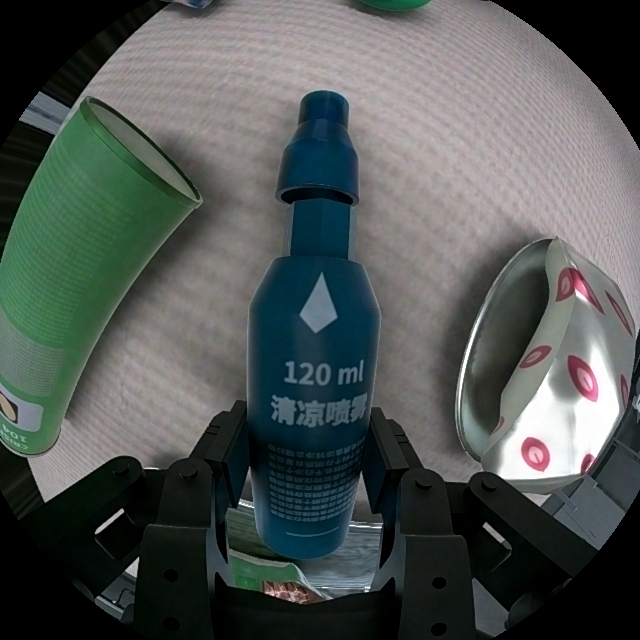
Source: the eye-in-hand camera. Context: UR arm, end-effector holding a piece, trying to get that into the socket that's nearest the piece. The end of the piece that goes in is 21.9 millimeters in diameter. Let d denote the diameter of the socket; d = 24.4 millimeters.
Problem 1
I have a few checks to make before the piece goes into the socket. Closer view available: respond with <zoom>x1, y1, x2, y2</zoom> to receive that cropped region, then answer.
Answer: <zoom>170, 140, 510, 480</zoom>
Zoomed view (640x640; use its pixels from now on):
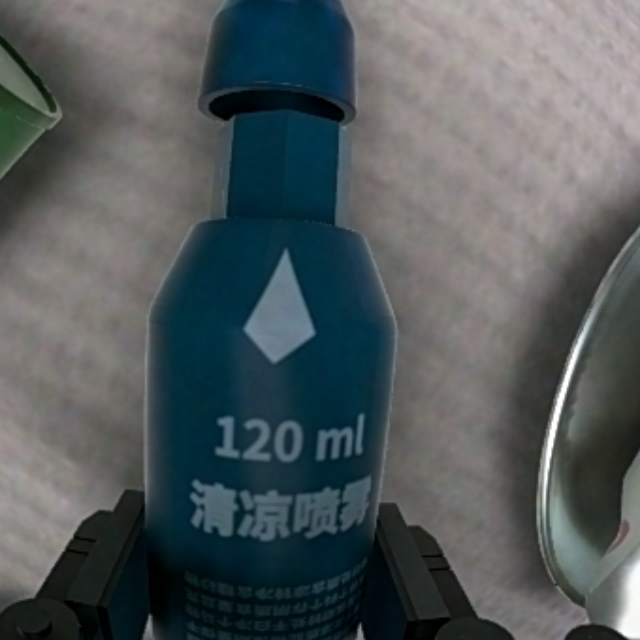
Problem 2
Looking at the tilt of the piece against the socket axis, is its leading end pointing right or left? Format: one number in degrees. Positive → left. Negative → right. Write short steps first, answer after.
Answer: Leading end at [285, 135]
50 mm back along its center line: [266, 419]
If it were straight, that would be at [266, 411]
The difference has a component of 0.1 px left
At about 5.58 px/mm, that's 0.1 / 5.58 = 0.0 mm
Its tail end leans asin(0.0 / 50) = 0° that way
Answer: 0
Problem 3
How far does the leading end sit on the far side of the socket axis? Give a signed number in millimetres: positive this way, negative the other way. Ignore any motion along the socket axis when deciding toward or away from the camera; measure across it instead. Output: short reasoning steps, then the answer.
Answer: Leading end at [285, 135], socket at [276, 112]
Gap along the axis ≈ 5.0 mm
Pushed straight in, it lands at [287, 109]
Its miss has a component of 4.1 px closer to the camera
Scale that way ≈ 1.63 px/mm
Offset = 4.1 / 1.63 = 2.5 mm
Answer: -2.5
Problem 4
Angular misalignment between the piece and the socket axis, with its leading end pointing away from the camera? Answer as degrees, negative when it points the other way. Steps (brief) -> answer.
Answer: Leading end at [285, 135]
50 mm back along its center line: [266, 419]
If it were straight, that would be at [266, 411]
The difference has a component of 9.4 px closer to the camera
At about 1.87 px/mm, that's 9.4 / 1.87 = 5.0 mm
Its tail end leans asin(5.0 / 50) = 6° that way, so its leading end points farther from the camera
Answer: 6
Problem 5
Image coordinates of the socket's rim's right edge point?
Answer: [344, 118]
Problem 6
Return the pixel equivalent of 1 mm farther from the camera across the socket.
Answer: 1.6
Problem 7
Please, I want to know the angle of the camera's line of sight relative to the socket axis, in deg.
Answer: 73
